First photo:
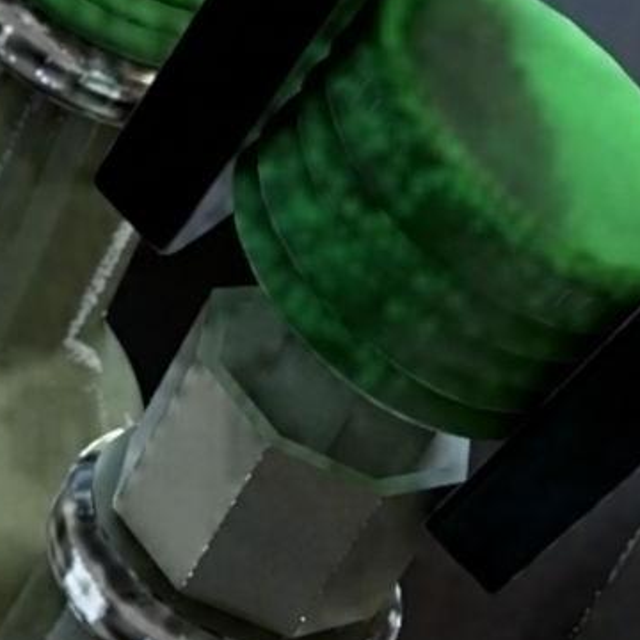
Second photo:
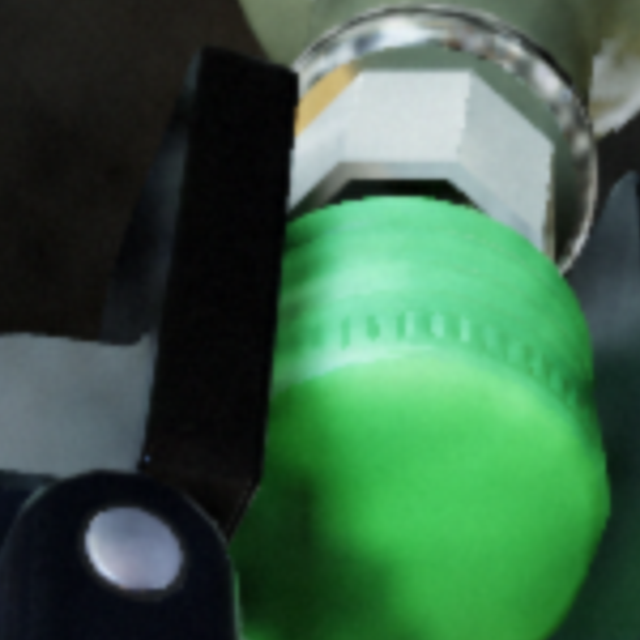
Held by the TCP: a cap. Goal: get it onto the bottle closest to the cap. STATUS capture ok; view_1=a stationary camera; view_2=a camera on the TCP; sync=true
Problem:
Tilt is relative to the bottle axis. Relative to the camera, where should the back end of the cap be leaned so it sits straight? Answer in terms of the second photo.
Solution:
Toward the camera

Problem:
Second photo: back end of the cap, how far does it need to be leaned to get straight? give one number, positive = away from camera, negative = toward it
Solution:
-4°

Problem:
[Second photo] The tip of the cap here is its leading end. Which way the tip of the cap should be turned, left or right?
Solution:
It should be turned to the right.

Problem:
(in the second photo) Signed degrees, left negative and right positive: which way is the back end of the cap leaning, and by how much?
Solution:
+9°

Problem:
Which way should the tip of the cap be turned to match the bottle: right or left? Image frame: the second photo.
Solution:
Right
